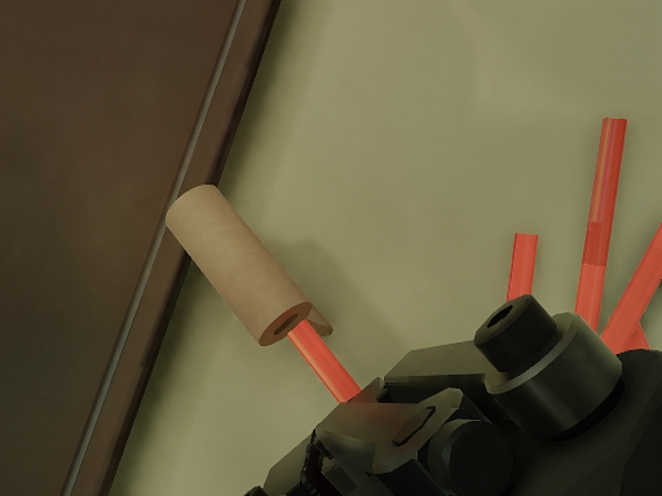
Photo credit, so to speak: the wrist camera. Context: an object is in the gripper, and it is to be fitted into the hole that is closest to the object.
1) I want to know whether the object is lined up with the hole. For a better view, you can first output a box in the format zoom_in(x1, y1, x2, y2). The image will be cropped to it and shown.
zoom_in(250, 270, 390, 410)
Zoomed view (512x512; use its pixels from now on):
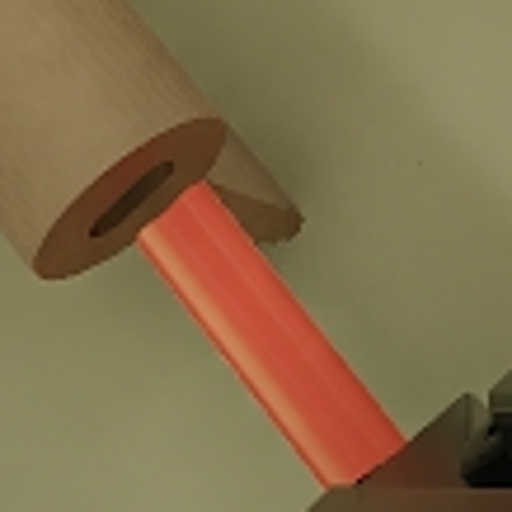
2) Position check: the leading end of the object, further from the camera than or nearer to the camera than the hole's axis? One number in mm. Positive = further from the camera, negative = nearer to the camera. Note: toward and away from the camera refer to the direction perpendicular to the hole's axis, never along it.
-1.9
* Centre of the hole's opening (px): [132, 199]
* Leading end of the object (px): [170, 212]
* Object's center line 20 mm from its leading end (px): [344, 436]
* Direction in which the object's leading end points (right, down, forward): [-0.60, -0.71, 0.35]
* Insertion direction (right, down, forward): [-0.62, -0.71, 0.35]
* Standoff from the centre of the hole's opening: 3.2 mm
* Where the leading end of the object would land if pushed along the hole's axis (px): [143, 178]
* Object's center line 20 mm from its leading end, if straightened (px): [347, 434]
